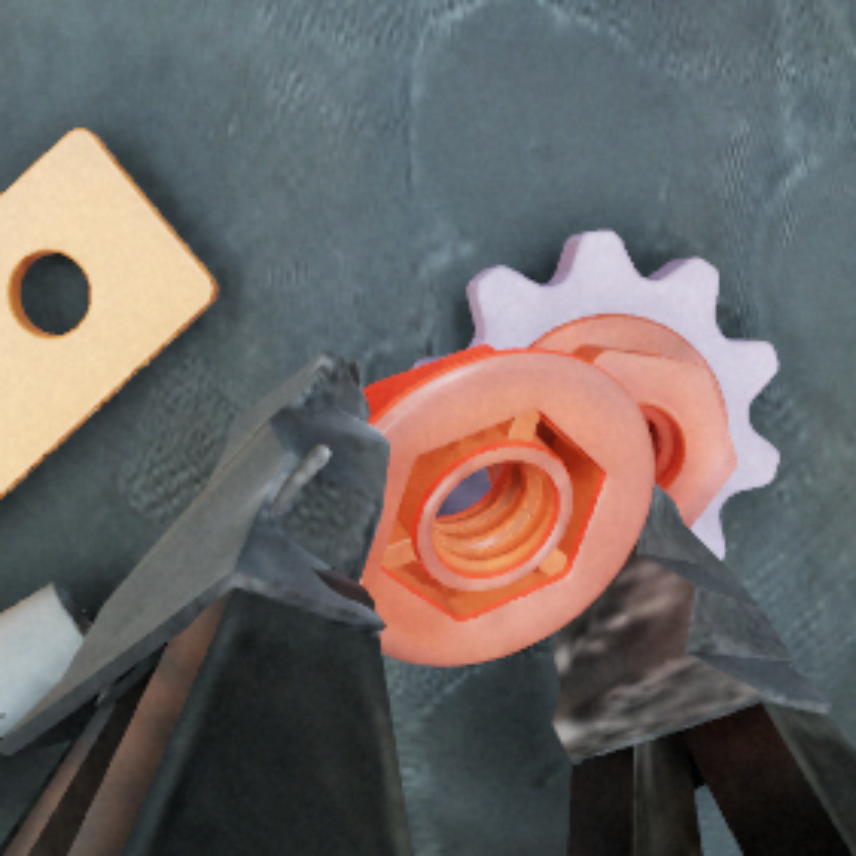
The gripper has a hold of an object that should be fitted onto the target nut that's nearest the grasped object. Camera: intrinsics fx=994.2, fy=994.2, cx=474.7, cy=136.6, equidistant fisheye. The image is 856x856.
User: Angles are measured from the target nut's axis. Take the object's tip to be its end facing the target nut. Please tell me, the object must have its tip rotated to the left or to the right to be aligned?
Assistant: To the right.

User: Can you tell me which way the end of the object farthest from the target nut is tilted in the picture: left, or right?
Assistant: Right

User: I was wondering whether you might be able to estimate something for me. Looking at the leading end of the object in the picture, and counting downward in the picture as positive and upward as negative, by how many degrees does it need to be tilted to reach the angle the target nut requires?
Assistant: +19°

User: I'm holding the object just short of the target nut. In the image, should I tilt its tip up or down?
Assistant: Down

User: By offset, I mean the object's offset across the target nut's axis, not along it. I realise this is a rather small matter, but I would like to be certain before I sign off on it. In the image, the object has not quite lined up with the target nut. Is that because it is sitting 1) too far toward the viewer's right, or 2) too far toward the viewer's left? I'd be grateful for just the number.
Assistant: 2

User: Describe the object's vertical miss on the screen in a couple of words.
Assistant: Too far up

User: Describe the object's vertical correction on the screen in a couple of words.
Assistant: Move it down
